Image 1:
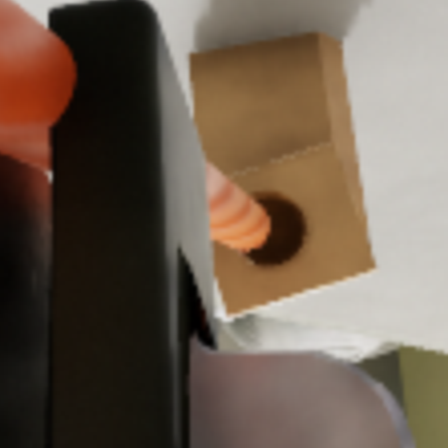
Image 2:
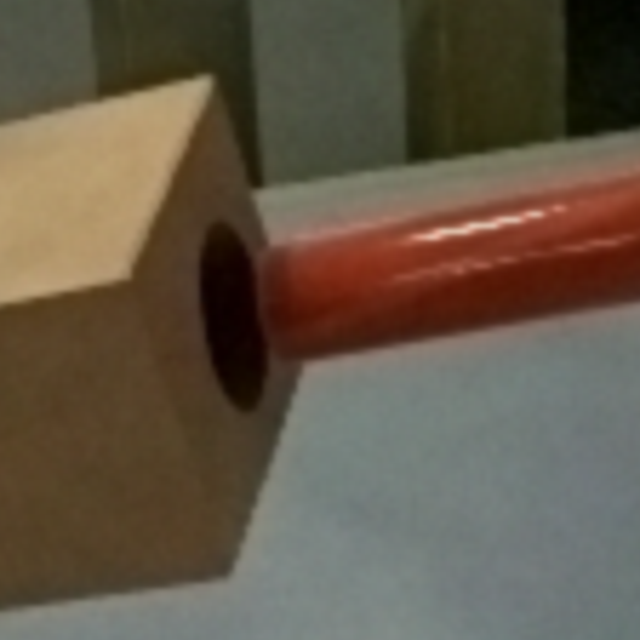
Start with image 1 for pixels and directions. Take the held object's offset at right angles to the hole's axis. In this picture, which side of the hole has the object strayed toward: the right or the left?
It has strayed toward the left.
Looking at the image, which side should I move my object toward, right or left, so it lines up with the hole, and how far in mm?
Right, 3.7 mm
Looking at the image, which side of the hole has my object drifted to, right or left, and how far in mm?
Left, 3.7 mm
